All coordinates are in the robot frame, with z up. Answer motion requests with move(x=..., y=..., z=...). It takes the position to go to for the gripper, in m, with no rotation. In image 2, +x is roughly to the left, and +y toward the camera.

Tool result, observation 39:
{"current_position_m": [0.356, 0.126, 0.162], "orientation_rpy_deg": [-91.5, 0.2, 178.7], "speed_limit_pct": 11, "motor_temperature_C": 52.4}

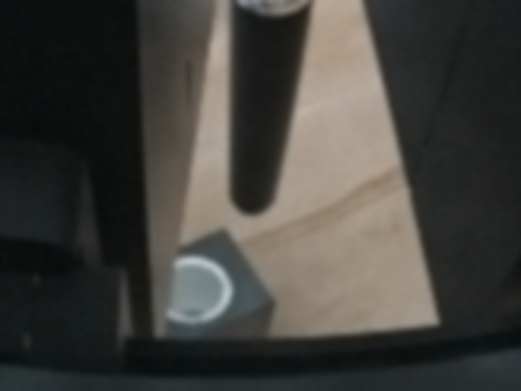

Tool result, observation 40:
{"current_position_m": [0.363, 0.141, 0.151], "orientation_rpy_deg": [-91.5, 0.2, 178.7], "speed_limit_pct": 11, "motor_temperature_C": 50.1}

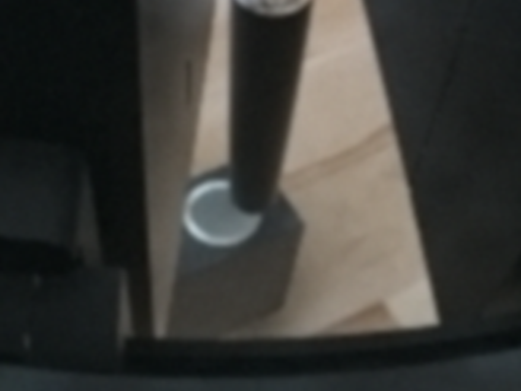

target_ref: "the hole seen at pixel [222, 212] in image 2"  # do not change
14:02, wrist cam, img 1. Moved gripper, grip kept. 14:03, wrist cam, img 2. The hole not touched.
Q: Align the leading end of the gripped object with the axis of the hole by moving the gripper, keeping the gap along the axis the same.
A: move(x=0.369, y=0.142, z=0.151)
